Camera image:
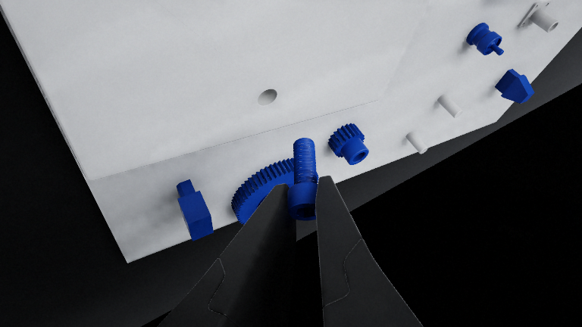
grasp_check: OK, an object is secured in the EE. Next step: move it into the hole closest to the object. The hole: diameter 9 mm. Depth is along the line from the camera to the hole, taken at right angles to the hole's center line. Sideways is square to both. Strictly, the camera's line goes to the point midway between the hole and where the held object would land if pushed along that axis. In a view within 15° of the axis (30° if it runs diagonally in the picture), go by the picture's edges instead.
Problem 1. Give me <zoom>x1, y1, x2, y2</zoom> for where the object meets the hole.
<zoom>240, 40, 420, 220</zoom>
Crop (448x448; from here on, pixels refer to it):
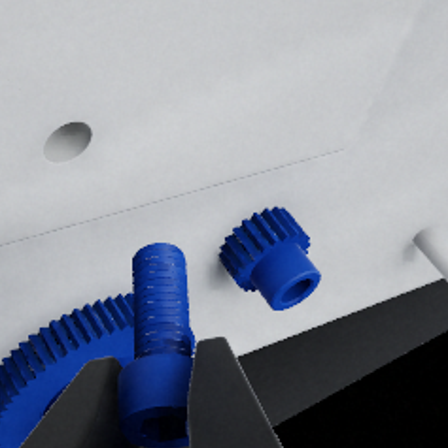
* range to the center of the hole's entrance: 15.3 cm
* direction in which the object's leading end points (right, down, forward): [-0.01, -0.82, 0.58]
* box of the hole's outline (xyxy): [44, 122, 91, 163]
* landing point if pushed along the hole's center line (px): (65, 123)

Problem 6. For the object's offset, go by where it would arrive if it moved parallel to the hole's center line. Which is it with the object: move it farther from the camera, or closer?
Move it farther from the camera, 4.7 mm.

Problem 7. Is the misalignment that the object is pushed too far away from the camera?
No
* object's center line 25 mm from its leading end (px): (165, 407)
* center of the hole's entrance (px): (68, 143)

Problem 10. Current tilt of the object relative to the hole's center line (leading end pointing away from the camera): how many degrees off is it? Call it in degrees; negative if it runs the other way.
13

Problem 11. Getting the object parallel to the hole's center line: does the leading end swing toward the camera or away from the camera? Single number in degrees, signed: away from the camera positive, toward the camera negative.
-13

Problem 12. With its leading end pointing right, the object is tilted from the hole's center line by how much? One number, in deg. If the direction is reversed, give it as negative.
25
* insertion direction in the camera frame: [-0.47, -0.75, 0.47]
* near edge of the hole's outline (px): (58, 129)
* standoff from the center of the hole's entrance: 31.6 mm
